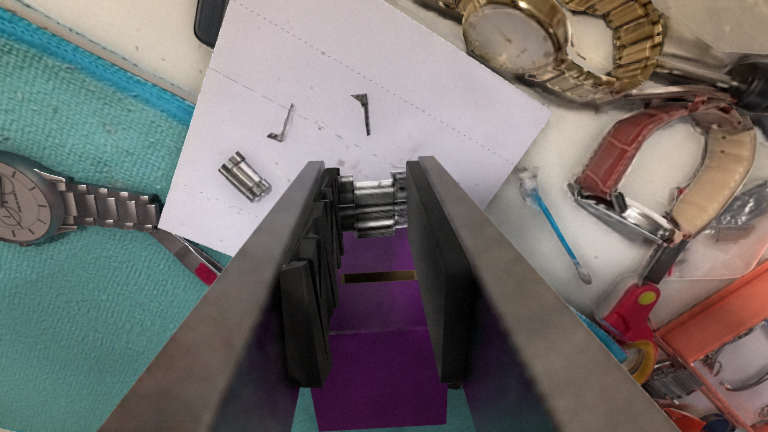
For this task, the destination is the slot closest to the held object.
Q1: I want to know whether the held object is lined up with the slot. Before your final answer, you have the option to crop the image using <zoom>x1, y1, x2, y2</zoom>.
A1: <zoom>290, 150, 480, 340</zoom>
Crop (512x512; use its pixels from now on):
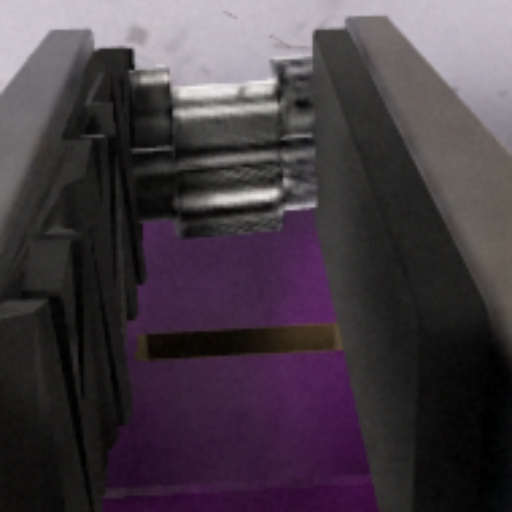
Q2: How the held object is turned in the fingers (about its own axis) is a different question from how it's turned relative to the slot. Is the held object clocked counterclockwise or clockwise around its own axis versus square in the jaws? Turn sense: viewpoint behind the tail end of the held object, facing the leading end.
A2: counterclockwise
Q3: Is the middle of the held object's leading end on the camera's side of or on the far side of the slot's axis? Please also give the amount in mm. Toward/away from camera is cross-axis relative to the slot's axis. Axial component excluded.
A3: 0.2 mm to the camera's side
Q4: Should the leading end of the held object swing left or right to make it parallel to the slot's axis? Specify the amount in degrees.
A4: 1° right
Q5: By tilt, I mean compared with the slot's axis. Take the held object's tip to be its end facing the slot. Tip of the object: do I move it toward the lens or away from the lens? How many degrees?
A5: Away from the lens, 12°
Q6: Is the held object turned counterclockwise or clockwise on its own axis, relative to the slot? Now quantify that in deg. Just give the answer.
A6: 16° counterclockwise
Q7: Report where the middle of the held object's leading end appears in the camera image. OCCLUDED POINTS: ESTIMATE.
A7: [230, 233]
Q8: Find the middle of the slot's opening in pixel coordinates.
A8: [241, 341]
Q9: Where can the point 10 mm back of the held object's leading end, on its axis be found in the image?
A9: [225, 125]
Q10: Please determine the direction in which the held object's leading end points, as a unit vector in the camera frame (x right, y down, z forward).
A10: [0.03, 0.98, 0.22]
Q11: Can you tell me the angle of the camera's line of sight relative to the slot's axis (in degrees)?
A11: 55
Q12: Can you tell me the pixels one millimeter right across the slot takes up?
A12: 10.3
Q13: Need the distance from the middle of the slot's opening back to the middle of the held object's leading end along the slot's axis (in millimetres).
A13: 12.1
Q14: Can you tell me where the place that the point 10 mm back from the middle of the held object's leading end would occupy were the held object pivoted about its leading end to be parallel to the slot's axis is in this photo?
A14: [223, 132]
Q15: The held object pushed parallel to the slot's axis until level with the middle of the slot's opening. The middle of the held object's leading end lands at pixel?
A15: [237, 343]
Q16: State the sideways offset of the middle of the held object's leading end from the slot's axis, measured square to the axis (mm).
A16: 0.4
